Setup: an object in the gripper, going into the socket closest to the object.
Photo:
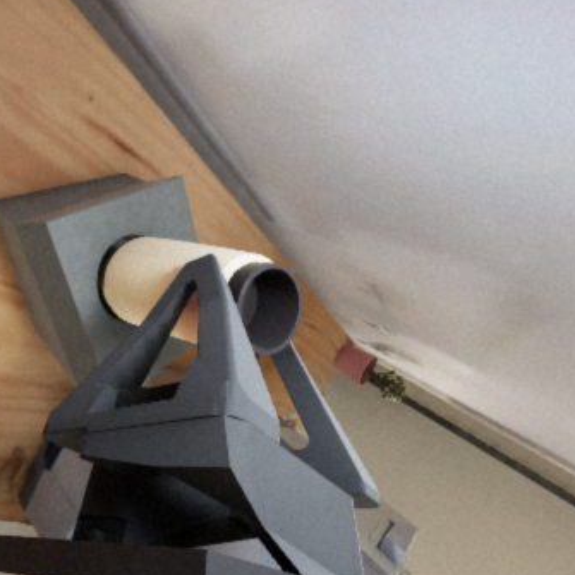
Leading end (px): [142, 279]
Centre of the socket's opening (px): [135, 278]
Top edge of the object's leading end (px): [148, 239]
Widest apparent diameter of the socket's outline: 89 px
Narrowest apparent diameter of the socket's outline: 70 px
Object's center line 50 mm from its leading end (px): [183, 289]
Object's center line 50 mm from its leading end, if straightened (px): [201, 286]
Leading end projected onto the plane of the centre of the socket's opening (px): [133, 278]
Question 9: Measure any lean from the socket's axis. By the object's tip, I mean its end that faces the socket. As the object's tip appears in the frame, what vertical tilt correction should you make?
Tip tilted down
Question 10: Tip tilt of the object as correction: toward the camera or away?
As correction, the tip should be tilted 14° toward the camera.
